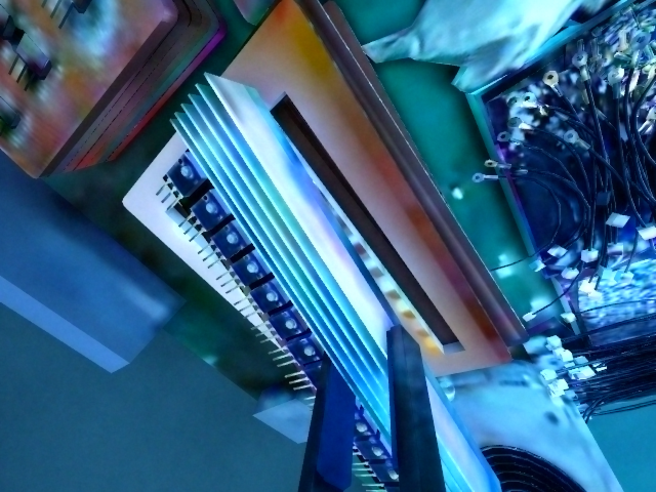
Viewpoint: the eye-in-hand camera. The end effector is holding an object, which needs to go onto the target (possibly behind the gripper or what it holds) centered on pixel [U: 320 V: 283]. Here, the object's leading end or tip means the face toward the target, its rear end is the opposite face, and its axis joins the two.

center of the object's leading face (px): [335, 326]
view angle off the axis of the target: 43°
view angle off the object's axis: 42°
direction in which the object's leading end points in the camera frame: [0.34, -0.34, 0.88]
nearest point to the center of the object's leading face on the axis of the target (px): [302, 335]
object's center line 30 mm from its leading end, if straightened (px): [325, 370]
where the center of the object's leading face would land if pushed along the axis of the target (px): [347, 273]

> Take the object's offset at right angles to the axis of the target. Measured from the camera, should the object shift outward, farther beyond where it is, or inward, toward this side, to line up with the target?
Outward

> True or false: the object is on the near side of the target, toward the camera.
True

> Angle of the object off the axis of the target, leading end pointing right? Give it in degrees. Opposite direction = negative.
11

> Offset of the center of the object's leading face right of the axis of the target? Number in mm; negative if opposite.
19

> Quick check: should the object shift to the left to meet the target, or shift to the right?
It should shift to the left.

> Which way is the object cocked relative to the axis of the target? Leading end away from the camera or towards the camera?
away
